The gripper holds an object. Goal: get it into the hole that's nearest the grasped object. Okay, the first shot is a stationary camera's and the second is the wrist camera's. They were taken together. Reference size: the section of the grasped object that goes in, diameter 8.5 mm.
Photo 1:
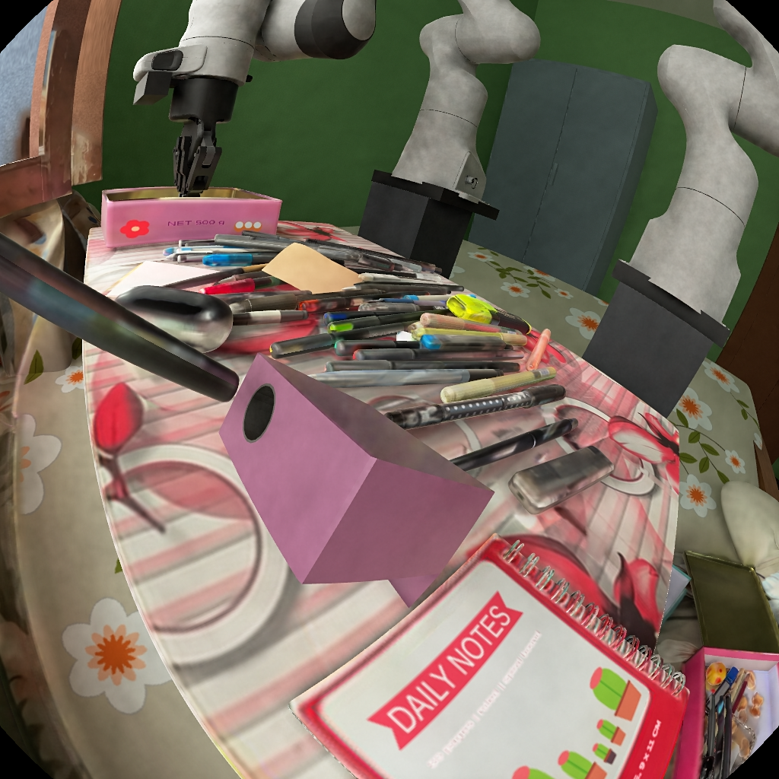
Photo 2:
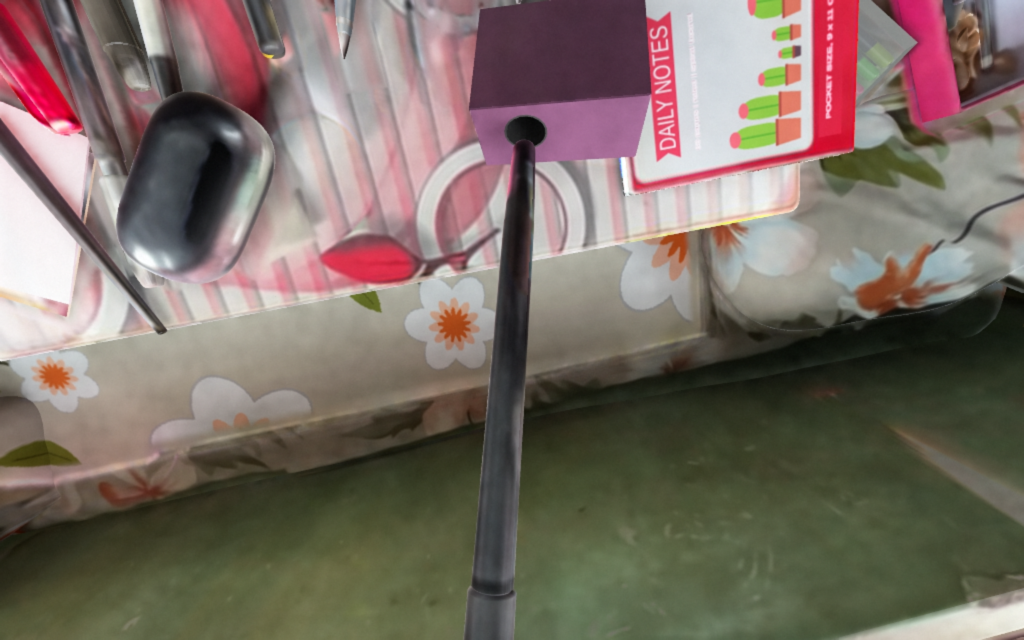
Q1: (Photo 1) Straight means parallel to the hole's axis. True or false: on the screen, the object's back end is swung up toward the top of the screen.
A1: True
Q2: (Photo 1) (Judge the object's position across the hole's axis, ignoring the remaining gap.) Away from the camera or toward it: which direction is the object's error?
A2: Toward the camera.
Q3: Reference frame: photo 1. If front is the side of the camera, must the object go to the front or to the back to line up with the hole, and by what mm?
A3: To the back, 1.1 mm.
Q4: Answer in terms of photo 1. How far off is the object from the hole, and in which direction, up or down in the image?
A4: 2.8 mm up
